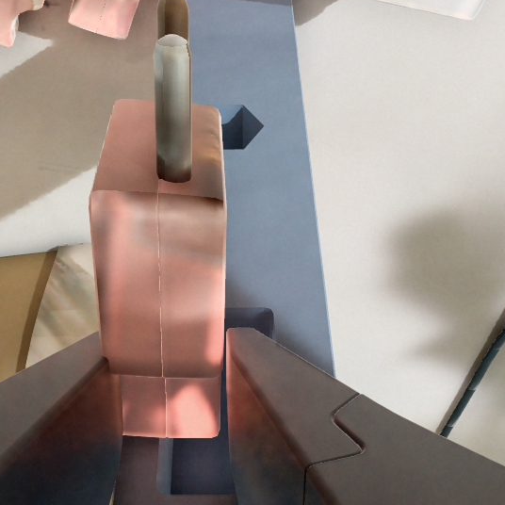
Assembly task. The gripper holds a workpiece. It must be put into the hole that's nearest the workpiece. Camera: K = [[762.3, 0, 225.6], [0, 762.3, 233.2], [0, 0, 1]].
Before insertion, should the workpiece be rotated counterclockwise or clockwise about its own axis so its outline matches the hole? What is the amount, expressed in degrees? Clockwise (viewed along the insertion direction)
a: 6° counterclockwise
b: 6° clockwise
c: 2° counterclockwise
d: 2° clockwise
d
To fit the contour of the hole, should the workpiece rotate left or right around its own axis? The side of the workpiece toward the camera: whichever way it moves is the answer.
left
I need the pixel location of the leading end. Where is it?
(170, 393)
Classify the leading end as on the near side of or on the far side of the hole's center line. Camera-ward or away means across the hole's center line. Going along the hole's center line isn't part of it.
near side
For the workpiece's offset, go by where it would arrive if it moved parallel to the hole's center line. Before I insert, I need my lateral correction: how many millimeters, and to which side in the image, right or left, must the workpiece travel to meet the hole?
8.1 mm, right
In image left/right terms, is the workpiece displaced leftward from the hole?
Yes
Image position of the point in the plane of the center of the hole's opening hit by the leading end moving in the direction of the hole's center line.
(171, 405)
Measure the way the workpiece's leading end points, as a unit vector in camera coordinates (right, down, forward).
[-0.03, 0.86, 0.51]
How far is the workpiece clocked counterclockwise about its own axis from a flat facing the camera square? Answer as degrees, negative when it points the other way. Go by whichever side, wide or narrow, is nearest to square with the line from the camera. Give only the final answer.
-2
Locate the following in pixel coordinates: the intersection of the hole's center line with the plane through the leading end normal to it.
(220, 380)
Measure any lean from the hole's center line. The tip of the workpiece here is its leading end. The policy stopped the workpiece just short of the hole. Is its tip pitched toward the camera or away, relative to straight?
Its tip is pitched toward the camera.
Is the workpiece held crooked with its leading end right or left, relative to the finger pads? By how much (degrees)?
left, 2°
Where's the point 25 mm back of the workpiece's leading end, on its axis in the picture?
(169, 261)
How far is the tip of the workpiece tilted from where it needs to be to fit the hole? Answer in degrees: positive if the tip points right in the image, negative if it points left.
-4°
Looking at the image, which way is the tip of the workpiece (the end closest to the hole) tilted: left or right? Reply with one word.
left
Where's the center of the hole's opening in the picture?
(220, 392)
